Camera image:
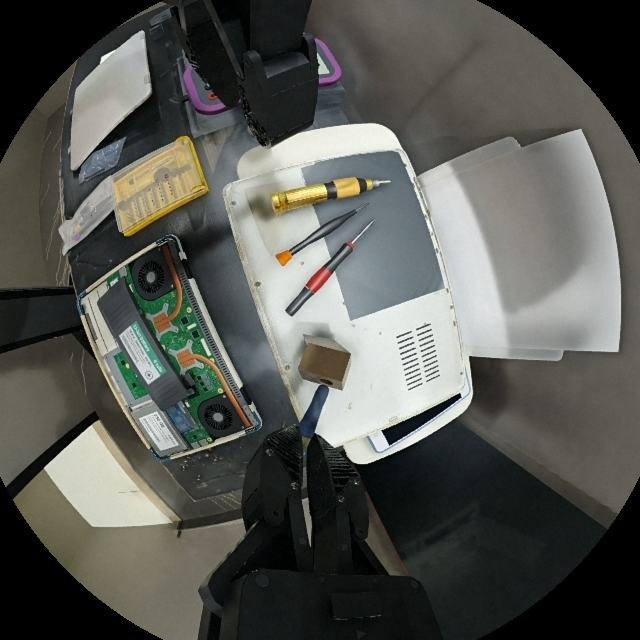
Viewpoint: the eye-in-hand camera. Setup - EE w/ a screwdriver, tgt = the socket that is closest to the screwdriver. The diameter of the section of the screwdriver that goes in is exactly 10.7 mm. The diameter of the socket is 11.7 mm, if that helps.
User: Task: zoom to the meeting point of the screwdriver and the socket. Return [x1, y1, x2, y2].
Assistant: [280, 350, 380, 450]
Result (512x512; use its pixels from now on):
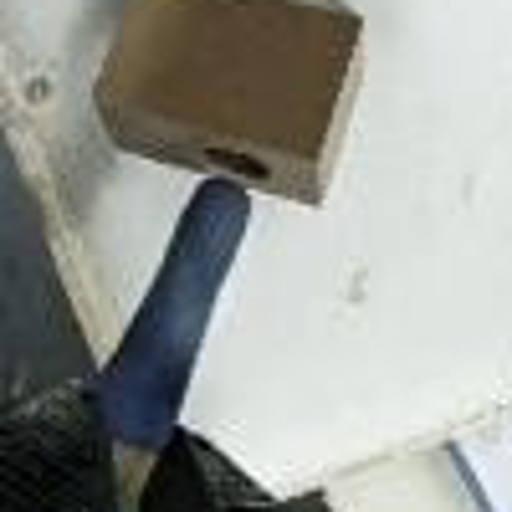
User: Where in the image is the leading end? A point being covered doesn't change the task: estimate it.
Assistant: (231, 181)
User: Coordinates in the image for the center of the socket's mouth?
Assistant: (236, 163)
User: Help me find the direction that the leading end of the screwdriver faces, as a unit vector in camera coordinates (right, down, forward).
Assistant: [0.39, -0.85, 0.36]
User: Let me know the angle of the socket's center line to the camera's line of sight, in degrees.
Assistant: 73
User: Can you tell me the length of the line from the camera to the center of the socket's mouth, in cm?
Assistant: 21.0 cm
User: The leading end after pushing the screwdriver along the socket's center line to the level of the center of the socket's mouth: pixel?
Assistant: (242, 149)
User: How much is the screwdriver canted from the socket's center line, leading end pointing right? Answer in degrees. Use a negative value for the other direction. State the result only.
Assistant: 3
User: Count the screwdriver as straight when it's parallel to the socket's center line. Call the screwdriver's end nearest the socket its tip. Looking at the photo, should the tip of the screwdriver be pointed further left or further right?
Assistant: It should be pointed further left.
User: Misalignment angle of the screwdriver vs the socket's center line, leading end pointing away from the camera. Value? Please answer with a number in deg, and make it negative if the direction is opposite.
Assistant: -9
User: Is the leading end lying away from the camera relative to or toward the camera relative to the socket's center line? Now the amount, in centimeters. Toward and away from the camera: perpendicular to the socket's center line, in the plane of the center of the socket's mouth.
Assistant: Can't tell exactly from this view: somewhere between 1.90 cm toward and 0.60 cm toward. I'd look again from closer, or from another side.
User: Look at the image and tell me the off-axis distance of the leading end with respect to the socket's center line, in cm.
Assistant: 0.80
